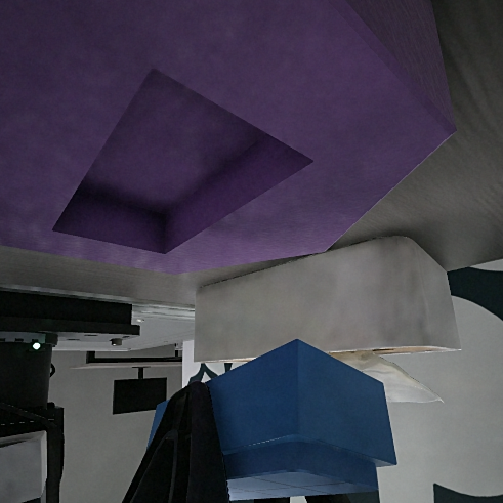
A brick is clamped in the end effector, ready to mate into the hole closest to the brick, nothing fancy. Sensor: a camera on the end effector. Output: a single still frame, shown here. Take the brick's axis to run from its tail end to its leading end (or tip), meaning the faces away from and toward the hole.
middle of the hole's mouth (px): (161, 201)
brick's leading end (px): (256, 394)
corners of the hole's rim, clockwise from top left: (152, 66), (314, 161), (165, 254), (51, 230)
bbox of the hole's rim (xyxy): [51, 66, 314, 254]
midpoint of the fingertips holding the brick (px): (241, 409)
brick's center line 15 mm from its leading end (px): (252, 450)
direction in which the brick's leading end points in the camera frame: [0.06, -0.80, 0.60]
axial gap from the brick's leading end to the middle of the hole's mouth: 47.1 mm
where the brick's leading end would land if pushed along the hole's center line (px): (250, 243)
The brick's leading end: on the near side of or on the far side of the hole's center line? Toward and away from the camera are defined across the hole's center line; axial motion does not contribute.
far side
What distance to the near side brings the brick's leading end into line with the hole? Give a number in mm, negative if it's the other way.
26.0
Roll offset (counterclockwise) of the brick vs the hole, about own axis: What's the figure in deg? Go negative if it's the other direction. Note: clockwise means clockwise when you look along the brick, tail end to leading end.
1
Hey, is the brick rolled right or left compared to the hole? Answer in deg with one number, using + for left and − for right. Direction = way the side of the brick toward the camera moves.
1
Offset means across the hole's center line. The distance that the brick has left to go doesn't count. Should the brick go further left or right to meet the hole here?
left
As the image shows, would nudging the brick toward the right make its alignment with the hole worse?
Yes
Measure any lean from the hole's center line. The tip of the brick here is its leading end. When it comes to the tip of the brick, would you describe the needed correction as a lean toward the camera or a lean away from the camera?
Toward
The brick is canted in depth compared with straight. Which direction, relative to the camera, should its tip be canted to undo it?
Toward the camera
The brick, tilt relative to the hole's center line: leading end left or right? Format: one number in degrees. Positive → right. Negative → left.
8
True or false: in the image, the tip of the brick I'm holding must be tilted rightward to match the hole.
False
